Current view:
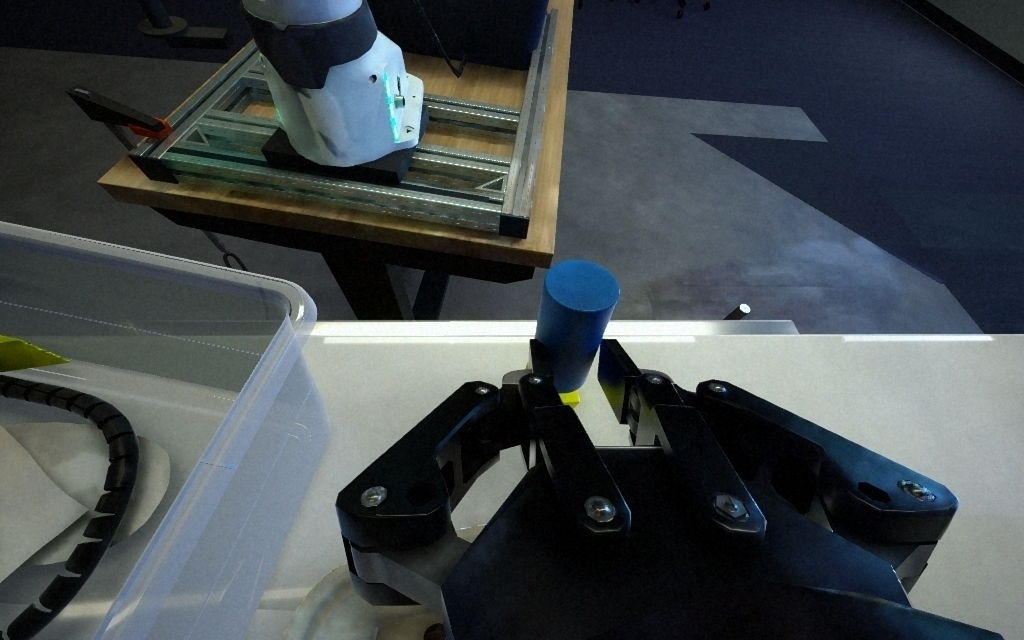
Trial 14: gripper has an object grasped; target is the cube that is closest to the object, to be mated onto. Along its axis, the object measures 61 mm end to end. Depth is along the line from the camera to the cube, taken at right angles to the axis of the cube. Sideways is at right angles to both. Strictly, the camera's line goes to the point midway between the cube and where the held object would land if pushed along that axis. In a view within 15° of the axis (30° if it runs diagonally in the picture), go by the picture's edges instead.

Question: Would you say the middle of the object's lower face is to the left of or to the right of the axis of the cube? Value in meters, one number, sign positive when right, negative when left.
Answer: -0.0007
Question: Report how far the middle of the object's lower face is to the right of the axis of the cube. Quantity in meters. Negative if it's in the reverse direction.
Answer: -0.0007
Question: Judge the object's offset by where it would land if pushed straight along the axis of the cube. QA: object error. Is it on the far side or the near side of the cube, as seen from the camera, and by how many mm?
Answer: Near side, 5.2 mm
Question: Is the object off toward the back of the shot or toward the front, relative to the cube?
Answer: Toward the front
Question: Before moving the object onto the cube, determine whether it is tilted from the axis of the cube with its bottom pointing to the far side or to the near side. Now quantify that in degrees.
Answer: Near side, 8 deg
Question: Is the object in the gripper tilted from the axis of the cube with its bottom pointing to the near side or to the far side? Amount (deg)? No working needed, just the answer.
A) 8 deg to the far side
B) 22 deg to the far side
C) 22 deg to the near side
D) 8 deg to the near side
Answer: D
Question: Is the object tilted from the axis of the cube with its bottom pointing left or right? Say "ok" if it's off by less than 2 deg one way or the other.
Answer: Right
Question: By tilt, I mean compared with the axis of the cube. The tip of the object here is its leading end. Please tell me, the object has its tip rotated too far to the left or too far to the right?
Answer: Too far to the right.
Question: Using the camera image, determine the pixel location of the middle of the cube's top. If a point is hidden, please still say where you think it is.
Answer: (553, 381)
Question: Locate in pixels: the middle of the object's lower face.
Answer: (558, 368)
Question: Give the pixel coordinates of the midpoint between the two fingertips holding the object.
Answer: (570, 357)
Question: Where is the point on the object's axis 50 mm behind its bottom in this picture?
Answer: (578, 302)
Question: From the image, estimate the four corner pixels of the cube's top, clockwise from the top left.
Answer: (526, 361), (571, 358), (580, 402), (533, 406)
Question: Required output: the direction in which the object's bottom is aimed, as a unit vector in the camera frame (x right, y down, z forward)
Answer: [-0.07, 0.65, 0.76]
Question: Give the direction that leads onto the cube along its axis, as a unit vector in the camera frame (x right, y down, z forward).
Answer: [-0.10, 0.51, 0.86]
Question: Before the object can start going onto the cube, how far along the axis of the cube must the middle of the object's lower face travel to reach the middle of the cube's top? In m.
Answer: 0.0289 m
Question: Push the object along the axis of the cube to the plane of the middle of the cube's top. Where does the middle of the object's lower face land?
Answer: (548, 387)
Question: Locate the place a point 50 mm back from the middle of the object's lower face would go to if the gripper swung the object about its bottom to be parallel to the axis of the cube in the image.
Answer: (584, 320)
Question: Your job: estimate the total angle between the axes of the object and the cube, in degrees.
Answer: 10 deg
